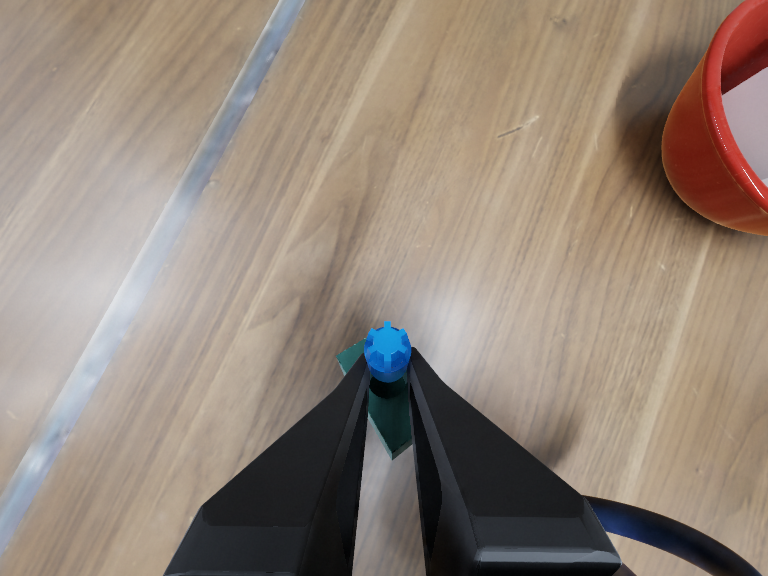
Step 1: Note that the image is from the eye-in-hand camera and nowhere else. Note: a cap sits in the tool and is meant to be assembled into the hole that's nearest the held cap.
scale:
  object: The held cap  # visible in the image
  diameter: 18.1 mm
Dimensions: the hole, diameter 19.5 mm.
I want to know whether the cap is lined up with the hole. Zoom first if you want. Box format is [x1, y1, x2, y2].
[330, 310, 450, 430]
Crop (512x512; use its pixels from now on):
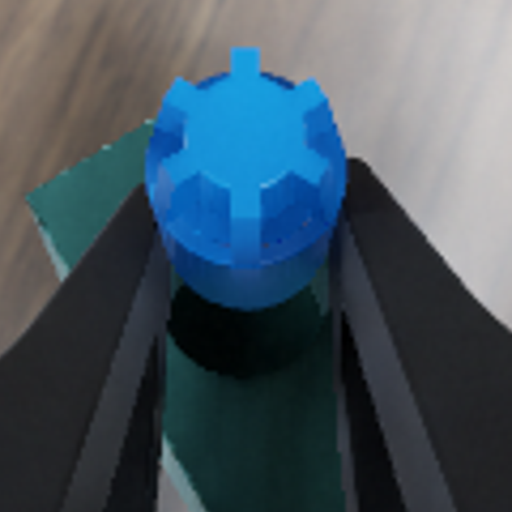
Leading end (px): [246, 221]
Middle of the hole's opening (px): [243, 287]
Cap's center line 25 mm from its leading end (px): [245, 144]
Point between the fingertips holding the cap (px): [248, 216]
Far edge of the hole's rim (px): [240, 204]
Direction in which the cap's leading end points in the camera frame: [0.02, 0.52, 0.86]
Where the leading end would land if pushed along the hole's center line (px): [248, 264]
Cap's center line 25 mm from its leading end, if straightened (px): [243, 112]
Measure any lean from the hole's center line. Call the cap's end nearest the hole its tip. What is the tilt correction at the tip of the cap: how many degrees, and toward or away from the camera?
7° toward the camera
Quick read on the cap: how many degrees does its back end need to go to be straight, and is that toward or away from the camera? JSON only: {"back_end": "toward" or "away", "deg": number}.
{"back_end": "away", "deg": 7}
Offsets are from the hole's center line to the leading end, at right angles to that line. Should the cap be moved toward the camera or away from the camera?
toward the camera
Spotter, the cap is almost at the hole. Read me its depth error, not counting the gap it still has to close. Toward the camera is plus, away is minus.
-2.5 mm
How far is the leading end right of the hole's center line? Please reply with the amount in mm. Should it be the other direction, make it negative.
0.6
